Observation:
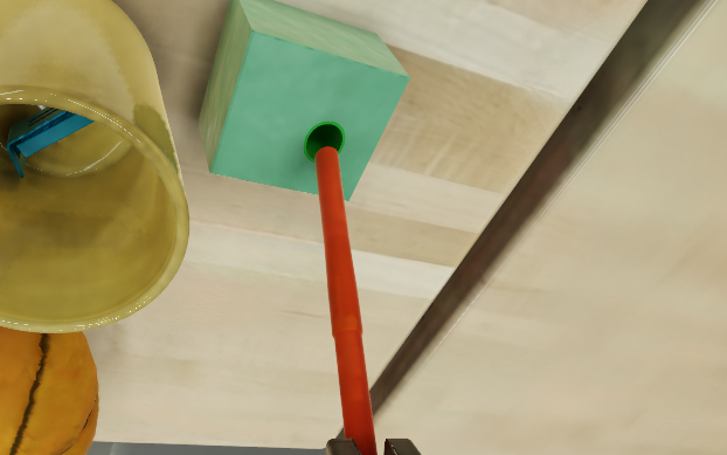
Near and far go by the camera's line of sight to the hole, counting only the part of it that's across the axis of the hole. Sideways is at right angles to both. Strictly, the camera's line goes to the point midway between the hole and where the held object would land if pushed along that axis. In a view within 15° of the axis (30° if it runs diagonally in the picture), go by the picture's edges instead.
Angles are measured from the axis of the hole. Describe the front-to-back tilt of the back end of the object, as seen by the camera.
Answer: Leaning away from the camera

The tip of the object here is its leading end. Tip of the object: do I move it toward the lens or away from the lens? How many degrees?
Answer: Away from the lens, 5°

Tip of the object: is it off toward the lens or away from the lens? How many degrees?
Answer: Toward the lens, 5°

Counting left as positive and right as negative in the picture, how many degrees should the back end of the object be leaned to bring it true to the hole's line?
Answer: -12°

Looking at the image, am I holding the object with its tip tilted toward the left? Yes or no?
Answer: No

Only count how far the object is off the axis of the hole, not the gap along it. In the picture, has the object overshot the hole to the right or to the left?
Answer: It has overshot to the left.

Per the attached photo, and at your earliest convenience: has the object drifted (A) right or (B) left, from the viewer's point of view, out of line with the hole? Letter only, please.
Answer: B

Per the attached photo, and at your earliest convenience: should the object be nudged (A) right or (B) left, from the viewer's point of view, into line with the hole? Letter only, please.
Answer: A
